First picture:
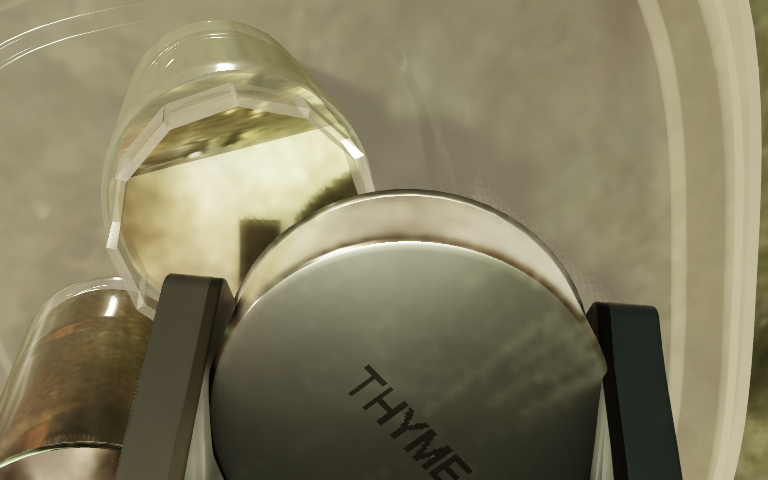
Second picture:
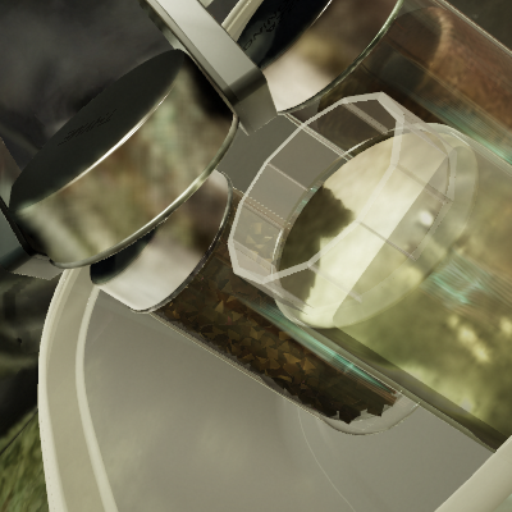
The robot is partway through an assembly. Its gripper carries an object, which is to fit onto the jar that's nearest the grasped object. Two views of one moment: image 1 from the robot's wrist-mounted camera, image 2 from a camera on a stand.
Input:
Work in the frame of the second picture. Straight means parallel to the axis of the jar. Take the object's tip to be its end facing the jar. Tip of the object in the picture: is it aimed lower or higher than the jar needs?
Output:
lower

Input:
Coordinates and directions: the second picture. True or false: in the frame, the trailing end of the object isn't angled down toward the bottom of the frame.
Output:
True

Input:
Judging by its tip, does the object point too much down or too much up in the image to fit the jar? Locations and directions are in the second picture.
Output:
down

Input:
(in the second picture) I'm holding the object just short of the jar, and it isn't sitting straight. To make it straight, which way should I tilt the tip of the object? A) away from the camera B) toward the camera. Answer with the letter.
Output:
B

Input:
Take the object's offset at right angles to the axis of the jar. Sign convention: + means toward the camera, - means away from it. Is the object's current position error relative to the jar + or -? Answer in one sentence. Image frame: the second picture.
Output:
The error is -.

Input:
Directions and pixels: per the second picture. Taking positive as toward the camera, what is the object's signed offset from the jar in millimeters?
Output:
-12.3 mm

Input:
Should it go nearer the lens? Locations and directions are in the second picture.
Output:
Yes

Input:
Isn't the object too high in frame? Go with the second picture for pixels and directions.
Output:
No

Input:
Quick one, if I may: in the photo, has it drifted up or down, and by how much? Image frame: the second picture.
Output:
Down, 15.6 mm

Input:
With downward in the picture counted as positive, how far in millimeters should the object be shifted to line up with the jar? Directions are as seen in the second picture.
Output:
-15.6 mm
